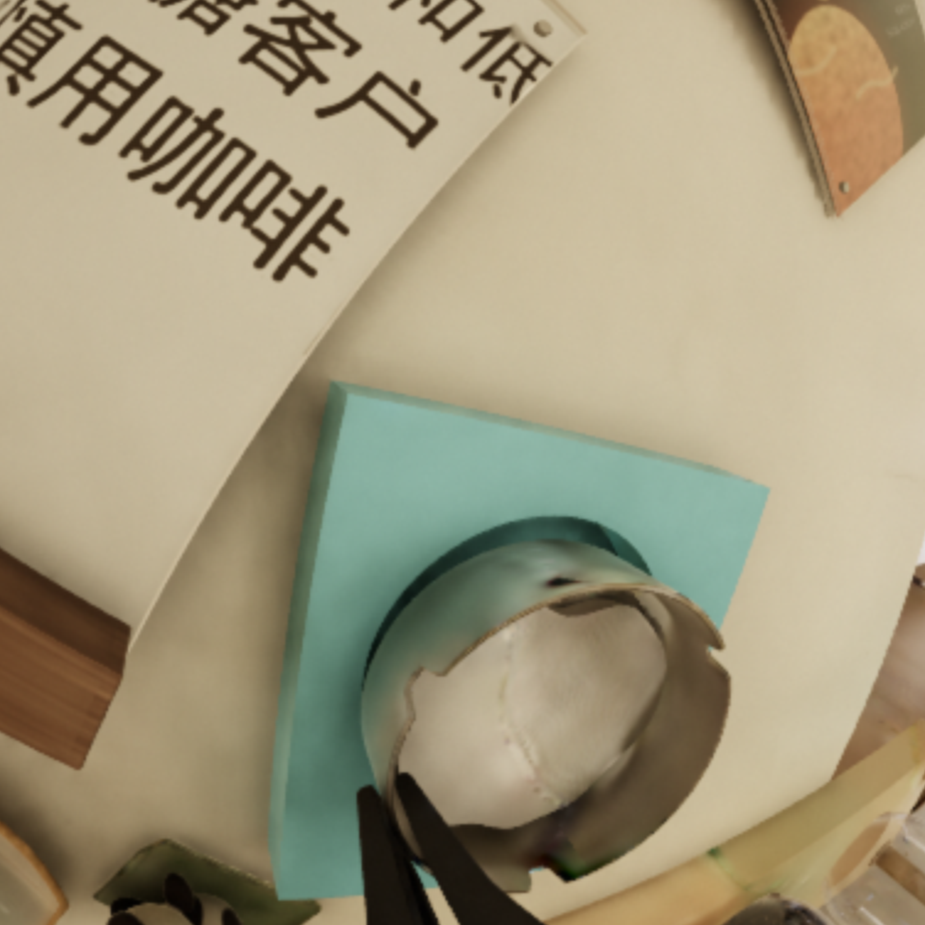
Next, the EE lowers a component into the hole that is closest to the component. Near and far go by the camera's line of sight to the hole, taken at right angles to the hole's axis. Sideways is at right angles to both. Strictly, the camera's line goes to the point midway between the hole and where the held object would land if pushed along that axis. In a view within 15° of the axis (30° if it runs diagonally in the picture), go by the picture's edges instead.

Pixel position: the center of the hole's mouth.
[525, 672]

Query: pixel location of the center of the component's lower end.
[523, 693]

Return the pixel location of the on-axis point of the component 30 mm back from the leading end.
[580, 762]

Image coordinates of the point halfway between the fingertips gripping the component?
[387, 788]

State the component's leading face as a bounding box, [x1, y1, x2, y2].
[360, 537, 659, 815]

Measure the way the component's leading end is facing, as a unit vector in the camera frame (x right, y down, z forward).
[-0.36, -0.23, 0.90]

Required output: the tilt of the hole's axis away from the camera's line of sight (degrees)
44 degrees

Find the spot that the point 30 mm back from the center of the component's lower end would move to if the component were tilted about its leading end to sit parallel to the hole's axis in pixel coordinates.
[585, 769]

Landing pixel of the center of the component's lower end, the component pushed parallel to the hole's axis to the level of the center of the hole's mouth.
[515, 682]

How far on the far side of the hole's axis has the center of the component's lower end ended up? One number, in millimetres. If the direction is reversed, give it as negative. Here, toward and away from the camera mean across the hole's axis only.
1

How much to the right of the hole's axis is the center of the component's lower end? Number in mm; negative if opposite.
-4

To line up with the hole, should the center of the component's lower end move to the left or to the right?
right

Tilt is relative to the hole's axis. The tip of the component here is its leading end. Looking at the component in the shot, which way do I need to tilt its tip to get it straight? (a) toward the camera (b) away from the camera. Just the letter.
a

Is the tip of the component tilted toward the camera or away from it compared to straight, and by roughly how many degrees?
Away from the camera, 5°
